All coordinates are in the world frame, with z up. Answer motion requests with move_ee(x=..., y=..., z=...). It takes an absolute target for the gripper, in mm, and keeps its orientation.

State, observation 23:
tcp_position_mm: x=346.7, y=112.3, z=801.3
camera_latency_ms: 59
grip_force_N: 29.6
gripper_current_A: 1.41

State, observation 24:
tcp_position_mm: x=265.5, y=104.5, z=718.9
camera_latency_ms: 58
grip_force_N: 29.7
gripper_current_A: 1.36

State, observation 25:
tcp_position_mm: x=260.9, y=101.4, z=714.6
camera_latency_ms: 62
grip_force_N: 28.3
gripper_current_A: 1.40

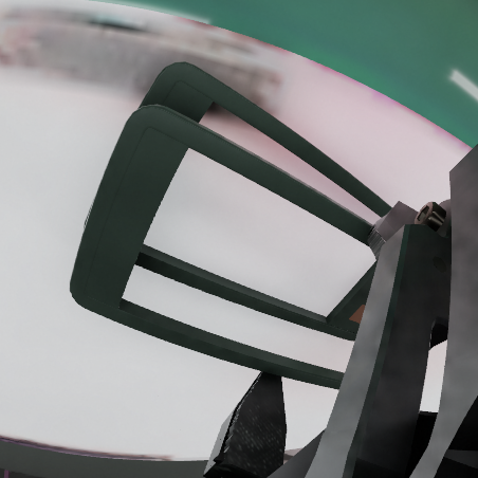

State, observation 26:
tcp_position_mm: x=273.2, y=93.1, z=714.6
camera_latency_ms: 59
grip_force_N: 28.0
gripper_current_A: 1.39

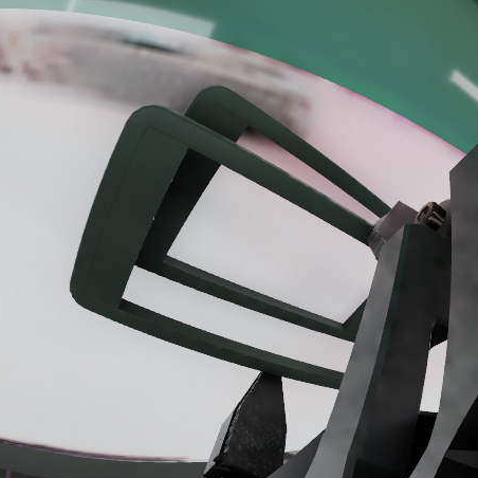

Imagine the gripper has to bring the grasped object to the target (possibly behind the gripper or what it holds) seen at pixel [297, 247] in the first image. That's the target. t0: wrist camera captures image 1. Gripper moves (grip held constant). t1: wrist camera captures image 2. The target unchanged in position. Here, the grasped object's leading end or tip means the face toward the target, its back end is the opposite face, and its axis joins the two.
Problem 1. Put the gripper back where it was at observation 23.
move_ee(x=346.7, y=112.3, z=801.3)
